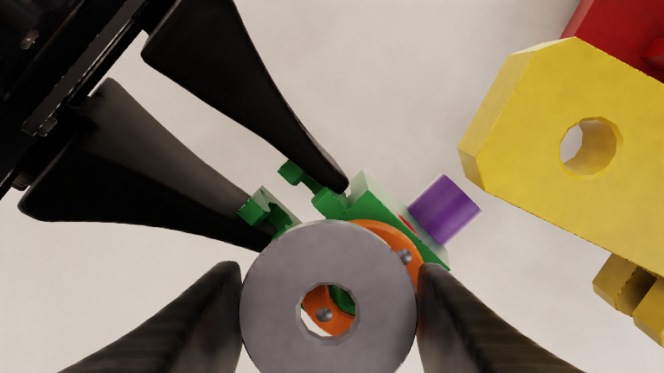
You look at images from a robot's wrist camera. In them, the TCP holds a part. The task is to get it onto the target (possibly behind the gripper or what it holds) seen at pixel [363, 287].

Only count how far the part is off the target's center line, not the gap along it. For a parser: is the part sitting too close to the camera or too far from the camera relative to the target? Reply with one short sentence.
It is too close to the camera.
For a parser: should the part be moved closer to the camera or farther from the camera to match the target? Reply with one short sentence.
It should be moved farther from the camera.
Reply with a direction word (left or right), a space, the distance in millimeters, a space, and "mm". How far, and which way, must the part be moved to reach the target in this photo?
right 10.4 mm
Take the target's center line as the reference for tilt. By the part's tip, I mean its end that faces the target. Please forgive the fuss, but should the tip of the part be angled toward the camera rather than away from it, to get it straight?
Yes
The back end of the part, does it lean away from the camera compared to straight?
No
